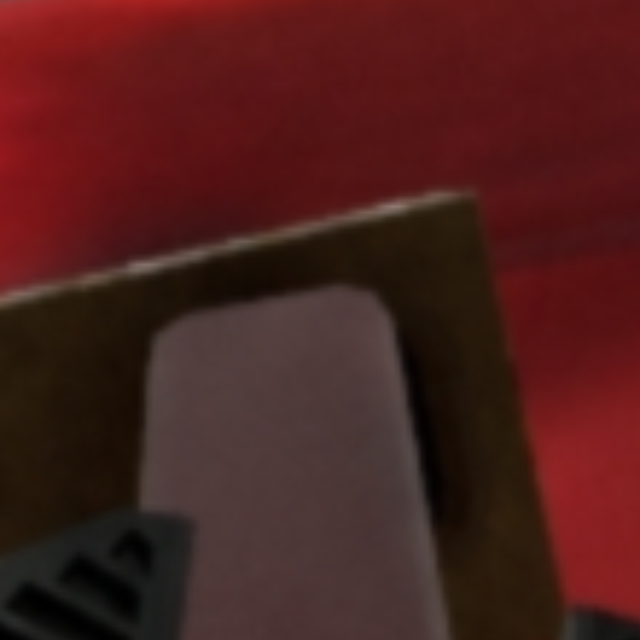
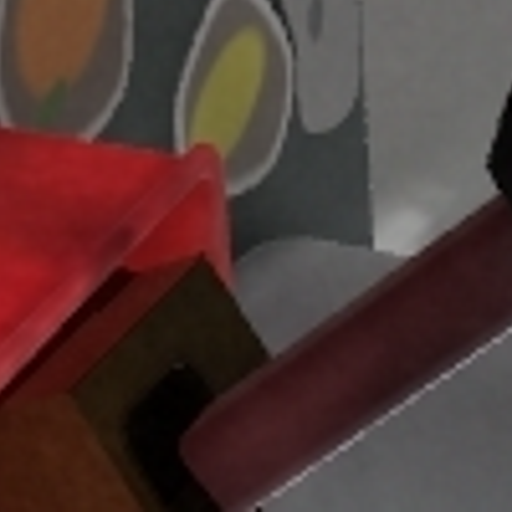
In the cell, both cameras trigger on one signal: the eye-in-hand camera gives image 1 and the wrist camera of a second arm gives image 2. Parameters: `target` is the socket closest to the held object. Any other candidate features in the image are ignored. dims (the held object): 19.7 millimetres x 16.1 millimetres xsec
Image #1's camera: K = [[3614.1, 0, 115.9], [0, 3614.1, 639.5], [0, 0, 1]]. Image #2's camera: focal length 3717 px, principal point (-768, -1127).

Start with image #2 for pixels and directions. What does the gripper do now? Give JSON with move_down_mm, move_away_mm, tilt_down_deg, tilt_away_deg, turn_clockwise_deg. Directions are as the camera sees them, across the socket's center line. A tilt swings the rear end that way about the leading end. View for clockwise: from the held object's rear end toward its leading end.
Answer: {"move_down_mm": -4.7, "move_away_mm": -4.8, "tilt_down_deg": 15, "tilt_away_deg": -5, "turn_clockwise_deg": -1}
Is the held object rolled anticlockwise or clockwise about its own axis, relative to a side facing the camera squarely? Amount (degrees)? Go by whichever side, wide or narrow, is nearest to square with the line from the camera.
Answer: anticlockwise, 9°
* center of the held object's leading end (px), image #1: (280, 395)
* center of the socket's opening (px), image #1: (320, 460)
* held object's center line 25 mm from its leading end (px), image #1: (286, 489)
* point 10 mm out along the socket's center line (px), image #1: (340, 466)
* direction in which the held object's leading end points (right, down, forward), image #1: [0.03, -0.34, 0.94]
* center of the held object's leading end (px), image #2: (227, 459)
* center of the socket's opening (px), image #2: (184, 439)
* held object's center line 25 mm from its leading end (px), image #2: (319, 394)
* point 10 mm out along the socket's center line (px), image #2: (222, 430)
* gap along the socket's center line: 4.1 mm
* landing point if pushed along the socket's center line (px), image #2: (211, 463)
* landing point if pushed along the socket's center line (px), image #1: (272, 393)
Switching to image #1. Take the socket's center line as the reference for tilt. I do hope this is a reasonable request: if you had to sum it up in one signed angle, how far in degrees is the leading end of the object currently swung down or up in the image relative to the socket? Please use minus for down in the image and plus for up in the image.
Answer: +14°
